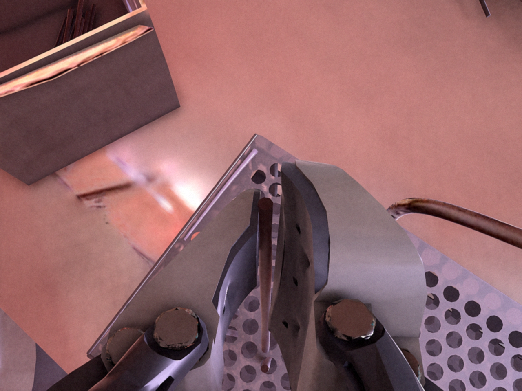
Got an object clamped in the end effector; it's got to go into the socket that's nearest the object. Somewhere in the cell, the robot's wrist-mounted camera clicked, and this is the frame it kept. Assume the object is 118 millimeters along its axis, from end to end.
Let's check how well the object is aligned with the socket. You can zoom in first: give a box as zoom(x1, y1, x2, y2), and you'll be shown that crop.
zoom(210, 291, 310, 391)
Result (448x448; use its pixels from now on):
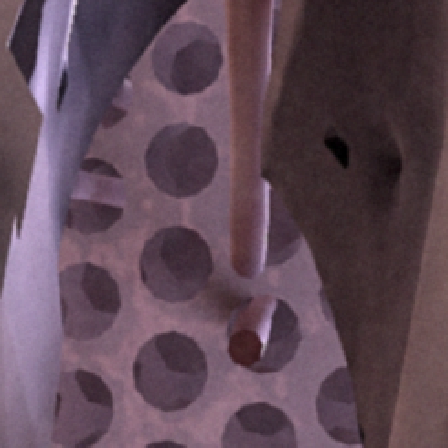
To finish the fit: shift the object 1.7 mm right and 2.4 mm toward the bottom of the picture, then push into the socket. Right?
No. That move goes the wrong way. Swing the object's back end 18 degrees toward the bottom of the picture, pivoting on its leading end. Shift the object 1.7 mm right and 2.4 mm toward the top of the picture. Then push it straight in.
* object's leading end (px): (248, 261)
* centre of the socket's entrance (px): (268, 228)
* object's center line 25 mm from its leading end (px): (248, 180)
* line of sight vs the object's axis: 16 degrees
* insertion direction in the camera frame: [0.03, 0.26, 0.96]
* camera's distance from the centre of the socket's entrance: 24.4 cm
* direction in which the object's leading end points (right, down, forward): [0.01, 0.55, 0.83]
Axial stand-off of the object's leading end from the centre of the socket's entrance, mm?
Hard to tell when looking along the axis: about 5 to 30 mm. A look from the side would settle it.
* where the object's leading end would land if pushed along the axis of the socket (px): (253, 251)
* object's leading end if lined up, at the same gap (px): (265, 236)
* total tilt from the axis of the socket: 18 degrees
